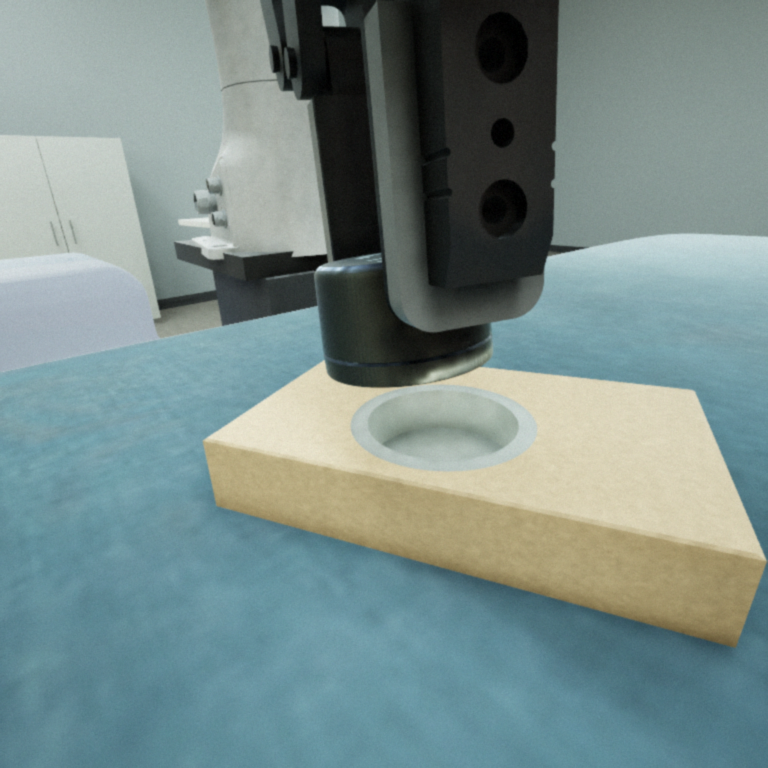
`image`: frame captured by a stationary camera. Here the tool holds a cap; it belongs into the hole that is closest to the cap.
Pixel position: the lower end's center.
[408, 359]
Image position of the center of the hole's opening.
[441, 420]
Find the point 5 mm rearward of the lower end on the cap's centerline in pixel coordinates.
[405, 333]
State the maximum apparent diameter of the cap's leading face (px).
168
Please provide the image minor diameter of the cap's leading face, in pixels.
46
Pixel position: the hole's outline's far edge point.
[439, 390]
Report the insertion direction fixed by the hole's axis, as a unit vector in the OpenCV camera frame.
[0.04, 0.92, 0.39]
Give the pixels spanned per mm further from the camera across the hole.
2.0
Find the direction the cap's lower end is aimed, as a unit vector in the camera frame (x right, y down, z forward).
[0.13, 0.94, 0.32]
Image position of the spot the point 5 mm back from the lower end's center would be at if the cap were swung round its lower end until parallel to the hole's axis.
[408, 334]
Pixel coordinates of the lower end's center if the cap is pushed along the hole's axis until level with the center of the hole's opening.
[410, 460]
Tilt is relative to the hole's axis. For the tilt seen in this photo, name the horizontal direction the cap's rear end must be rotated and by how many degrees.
Right, 6°
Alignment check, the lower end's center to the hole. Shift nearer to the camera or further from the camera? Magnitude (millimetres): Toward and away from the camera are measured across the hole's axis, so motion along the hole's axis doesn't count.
18 mm further
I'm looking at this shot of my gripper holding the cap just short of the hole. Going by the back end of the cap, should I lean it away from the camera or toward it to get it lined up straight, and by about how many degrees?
Toward the camera, 4°
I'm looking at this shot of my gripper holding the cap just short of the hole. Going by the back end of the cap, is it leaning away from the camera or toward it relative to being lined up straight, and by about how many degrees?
Away from the camera, 4°
